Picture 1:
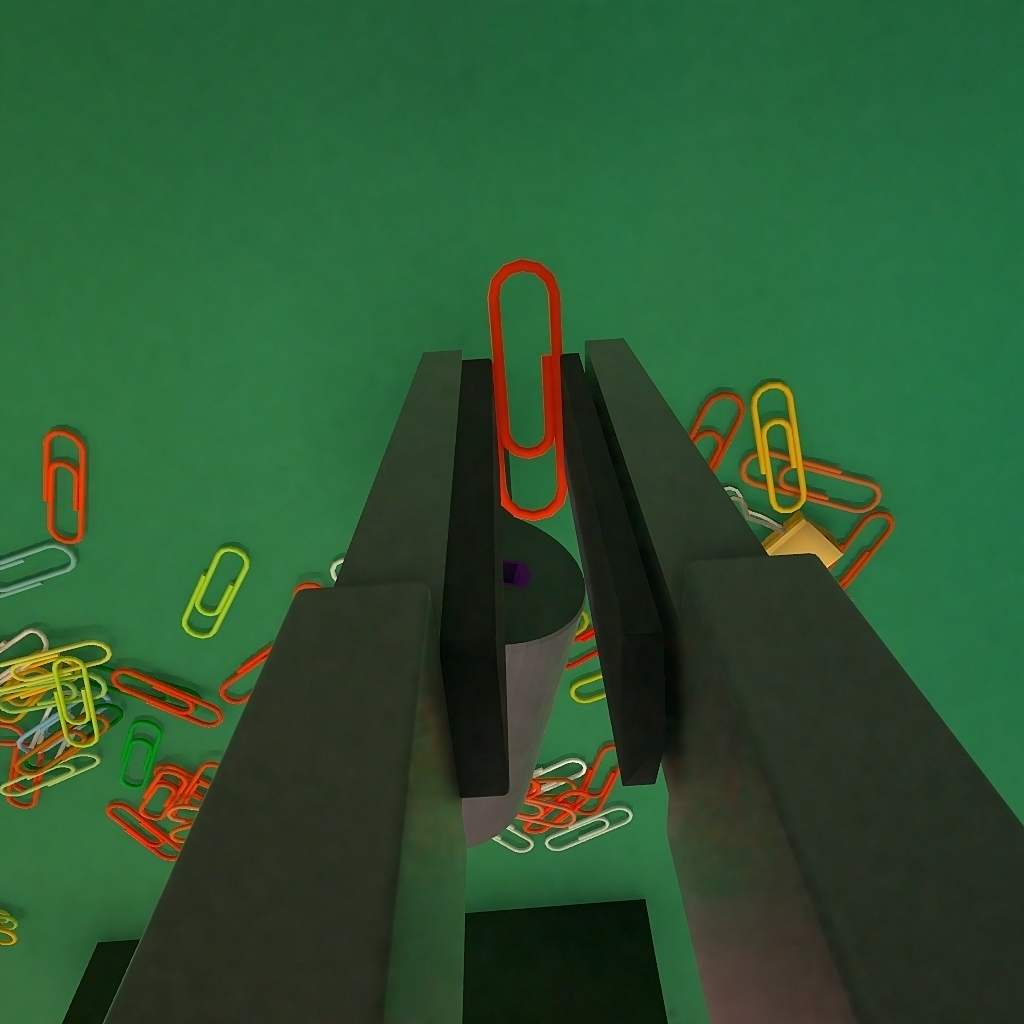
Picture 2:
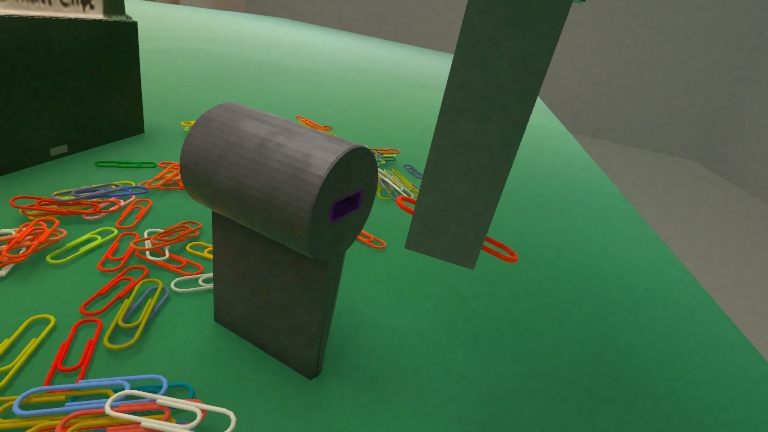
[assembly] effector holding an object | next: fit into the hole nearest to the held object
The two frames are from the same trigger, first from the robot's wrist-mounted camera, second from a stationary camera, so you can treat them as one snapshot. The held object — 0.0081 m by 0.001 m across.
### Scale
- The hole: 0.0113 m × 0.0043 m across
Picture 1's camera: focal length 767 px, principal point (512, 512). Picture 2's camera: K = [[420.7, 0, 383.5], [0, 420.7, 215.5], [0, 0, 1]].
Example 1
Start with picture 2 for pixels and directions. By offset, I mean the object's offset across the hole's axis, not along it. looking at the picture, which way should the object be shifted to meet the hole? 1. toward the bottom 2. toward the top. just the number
1
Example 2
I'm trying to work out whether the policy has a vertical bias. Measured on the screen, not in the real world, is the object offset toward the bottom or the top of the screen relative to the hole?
Top
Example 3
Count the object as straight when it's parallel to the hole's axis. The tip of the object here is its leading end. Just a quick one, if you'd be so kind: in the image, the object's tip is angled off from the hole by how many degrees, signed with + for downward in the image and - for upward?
-5°
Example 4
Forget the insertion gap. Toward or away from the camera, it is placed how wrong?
Too much toward the camera
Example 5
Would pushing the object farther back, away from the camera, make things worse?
No
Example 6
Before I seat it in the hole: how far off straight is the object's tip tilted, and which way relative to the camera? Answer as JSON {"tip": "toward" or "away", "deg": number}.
{"tip": "toward", "deg": 18}
